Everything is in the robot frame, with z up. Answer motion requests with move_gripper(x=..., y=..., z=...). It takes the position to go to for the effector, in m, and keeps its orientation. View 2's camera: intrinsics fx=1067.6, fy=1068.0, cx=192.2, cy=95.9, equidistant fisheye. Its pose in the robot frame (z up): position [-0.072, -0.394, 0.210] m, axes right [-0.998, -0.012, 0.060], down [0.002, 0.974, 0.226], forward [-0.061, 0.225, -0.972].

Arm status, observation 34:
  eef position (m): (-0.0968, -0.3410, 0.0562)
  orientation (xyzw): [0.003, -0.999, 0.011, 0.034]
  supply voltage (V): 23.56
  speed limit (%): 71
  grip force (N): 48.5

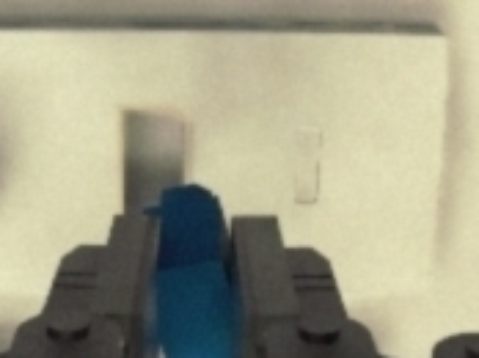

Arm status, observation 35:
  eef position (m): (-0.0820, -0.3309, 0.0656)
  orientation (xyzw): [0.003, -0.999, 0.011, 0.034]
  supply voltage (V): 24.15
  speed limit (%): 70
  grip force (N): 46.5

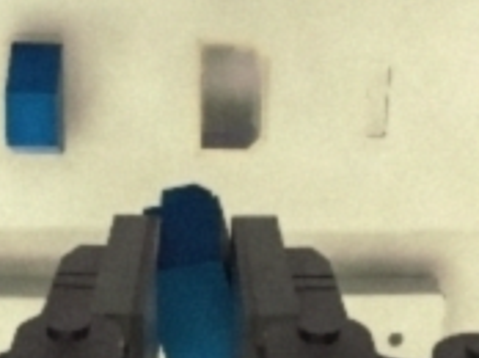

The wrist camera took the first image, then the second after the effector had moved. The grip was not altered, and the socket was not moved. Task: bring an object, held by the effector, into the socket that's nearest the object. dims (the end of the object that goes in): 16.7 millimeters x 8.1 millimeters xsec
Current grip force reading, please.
46.5 N

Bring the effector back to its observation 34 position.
move_gripper(x=-0.0968, y=-0.3410, z=0.0562)
